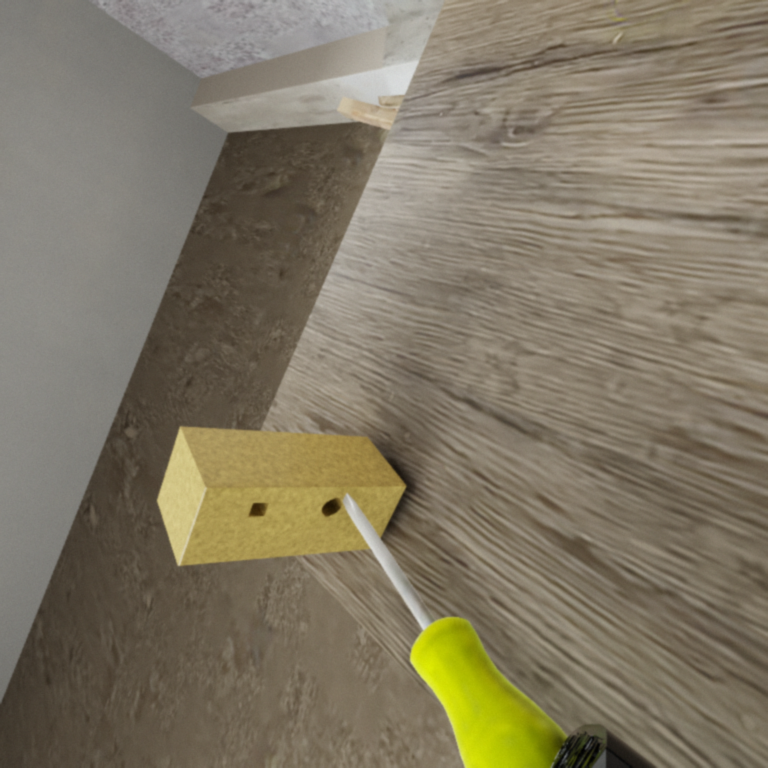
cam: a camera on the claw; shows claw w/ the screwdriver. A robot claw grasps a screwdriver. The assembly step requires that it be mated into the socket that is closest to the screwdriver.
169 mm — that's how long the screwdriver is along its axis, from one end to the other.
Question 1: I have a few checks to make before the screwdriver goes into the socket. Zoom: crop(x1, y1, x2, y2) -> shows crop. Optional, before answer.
crop(280, 440, 390, 550)
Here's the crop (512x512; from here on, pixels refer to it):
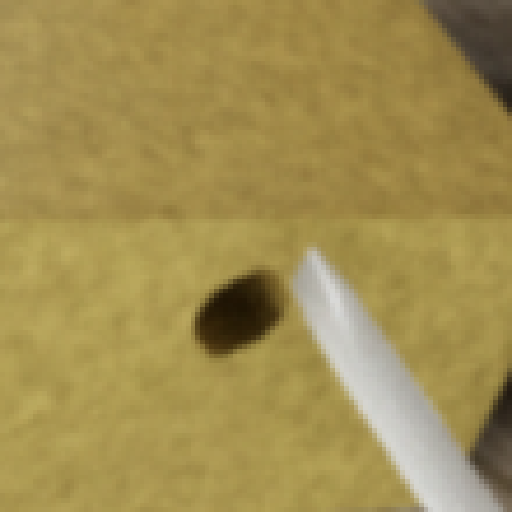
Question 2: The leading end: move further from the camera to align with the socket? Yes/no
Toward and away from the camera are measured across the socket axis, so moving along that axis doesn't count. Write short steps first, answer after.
Leading end at x=303, y=267, socket at x=241, y=313
Gap along the axis ≈ 3.9 mm
Pushed straight in, it lands at x=284, y=239
Its miss has a component of 36.3 px nearer to the camera
Scale that way ≈ 6.99 px/mm
Offset = 36.3 / 6.99 = 5.2 mm
Answer: yes
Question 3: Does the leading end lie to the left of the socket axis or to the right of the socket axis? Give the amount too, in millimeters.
6.9 mm right
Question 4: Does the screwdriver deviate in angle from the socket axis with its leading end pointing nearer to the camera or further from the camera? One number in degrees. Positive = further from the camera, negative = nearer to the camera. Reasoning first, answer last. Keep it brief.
If it were straight, the screwdriver would be seen about 51° from end-on
It's seen about 45° from end-on
Its rear end leans 51 - 45 = 6° nearer to the camera, so its leading end points further from the camera
Answer: 6
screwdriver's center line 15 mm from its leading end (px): x=372, y=372
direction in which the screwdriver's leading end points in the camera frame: [-0.45, -0.45, 0.77]
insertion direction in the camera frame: [-0.48, -0.51, 0.71]
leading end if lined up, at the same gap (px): x=259, y=341
